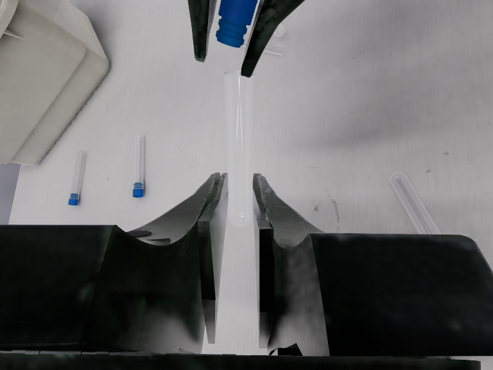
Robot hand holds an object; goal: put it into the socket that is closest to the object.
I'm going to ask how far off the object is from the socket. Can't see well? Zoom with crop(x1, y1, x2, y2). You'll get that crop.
crop(160, 0, 270, 110)
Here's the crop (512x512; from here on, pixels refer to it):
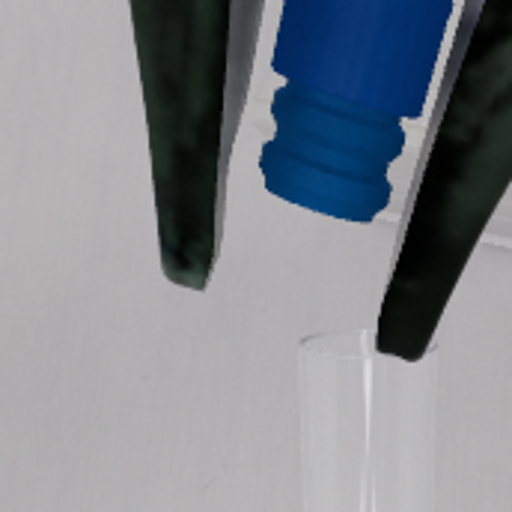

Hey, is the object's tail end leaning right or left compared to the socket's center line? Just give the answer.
right

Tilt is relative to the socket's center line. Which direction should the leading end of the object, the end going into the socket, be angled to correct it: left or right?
right

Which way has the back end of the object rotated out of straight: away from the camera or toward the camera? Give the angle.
Toward the camera, 2°

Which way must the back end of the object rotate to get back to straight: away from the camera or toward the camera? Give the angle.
Away from the camera, 2°
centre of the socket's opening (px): (367, 342)
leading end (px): (318, 203)
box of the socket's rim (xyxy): [301, 329, 433, 355]
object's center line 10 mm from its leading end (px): (351, 70)
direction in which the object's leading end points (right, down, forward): [-0.29, 0.81, 0.51]
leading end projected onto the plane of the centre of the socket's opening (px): (321, 338)
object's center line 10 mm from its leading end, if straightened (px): (315, 64)
